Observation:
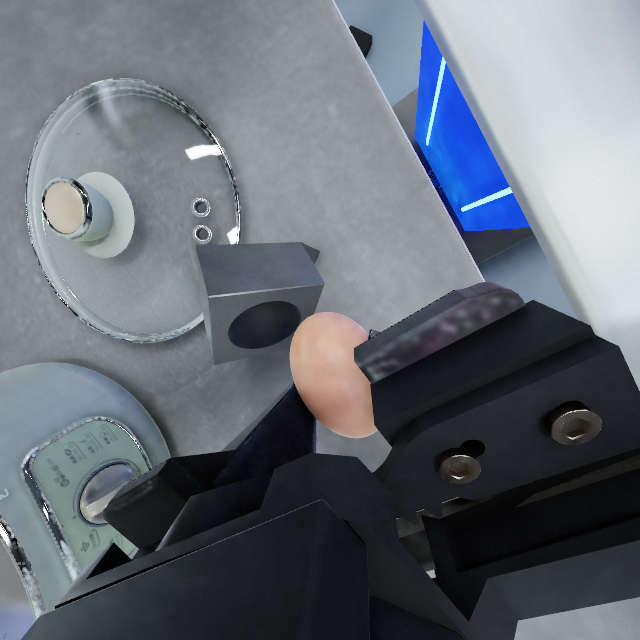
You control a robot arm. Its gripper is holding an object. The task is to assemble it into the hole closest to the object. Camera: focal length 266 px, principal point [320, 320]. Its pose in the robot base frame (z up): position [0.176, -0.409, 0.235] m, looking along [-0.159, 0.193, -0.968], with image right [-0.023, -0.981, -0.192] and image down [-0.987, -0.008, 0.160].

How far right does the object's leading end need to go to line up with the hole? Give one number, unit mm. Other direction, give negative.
-24.7

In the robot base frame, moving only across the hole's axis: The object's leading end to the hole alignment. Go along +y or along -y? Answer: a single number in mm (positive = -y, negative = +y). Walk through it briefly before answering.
Move right ≈ -24.7 mm, along [0.35, -0.87, -0.35]
Move to the far side ≈ 18.1 mm, along [-0.65, 0.04, -0.76]
y: -24.7 × -0.87 + 18.1 × 0.04 = 22.2 mm
So: -22.2

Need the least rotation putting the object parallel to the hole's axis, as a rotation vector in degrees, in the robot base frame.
[-5, 10, 3]

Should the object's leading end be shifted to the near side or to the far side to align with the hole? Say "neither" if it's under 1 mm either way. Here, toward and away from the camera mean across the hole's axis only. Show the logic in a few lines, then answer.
Leading end at [312, 317], hole at [266, 326]
Gap along the axis ≈ 18.5 mm
Pushed straight in, it lands at [299, 292]
Its miss has a component of 19.2 px to the near side
Scale that way ≈ 1.06 px/mm
Offset = 19.2 / 1.06 = 18.1 mm
So: Far side

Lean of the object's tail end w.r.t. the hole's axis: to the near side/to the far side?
Far side

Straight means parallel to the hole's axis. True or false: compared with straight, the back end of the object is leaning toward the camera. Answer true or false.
false

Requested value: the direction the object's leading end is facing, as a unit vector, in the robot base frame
[0.78, 0.50, -0.39]

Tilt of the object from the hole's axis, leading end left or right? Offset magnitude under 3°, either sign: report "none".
none
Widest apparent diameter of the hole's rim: 76 px
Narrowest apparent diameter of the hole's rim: 43 px
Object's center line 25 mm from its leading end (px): [334, 361]
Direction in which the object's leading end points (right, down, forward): [-0.43, -0.83, 0.35]
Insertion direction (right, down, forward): [-0.40, -0.76, 0.52]
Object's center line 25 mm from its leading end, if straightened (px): [332, 358]
